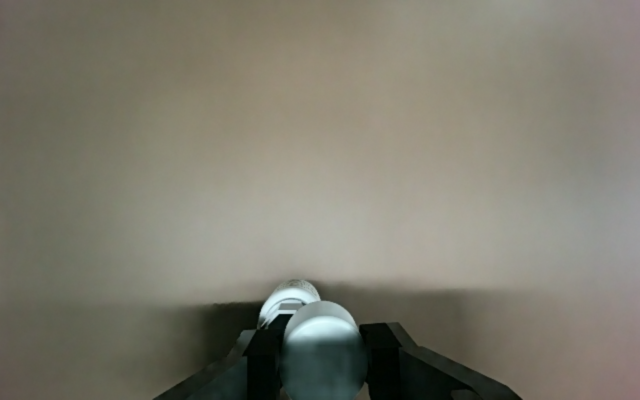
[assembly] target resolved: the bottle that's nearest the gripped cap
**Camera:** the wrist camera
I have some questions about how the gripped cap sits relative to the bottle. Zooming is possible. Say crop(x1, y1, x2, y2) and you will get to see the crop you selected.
crop(200, 180, 420, 400)
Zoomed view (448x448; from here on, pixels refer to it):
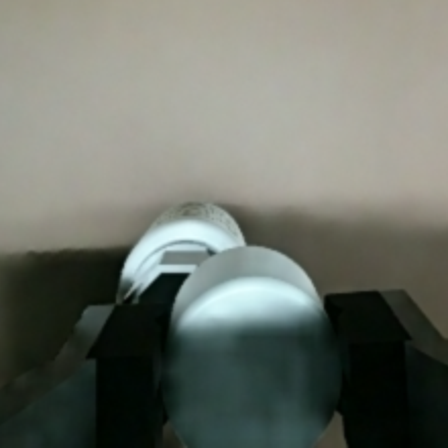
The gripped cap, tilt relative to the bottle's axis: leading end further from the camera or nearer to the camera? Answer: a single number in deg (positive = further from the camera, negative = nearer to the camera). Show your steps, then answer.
If it were straight, the gripped cap would be seen about 21° from end-on
It's seen about 30° from end-on
Its tail end leans 30 - 21 = 9° further from the camera, so its leading end points nearer to the camera
Answer: -9
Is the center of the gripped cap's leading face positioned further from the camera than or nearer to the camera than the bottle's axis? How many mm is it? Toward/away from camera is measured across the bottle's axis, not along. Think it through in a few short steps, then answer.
Leading end at (247, 324), bottle at (178, 327)
Gap along the axis ≈ 2.9 mm
Pushed straight on, it lands at (246, 318)
Its miss has a component of 9.4 px nearer to the camera
Scale that way ≈ 5.71 px/mm
Offset = 9.4 / 5.71 = 1.6 mm
Answer: Nearer, 1.6 mm
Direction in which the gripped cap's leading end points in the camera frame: [-0.06, 0.09, 0.99]
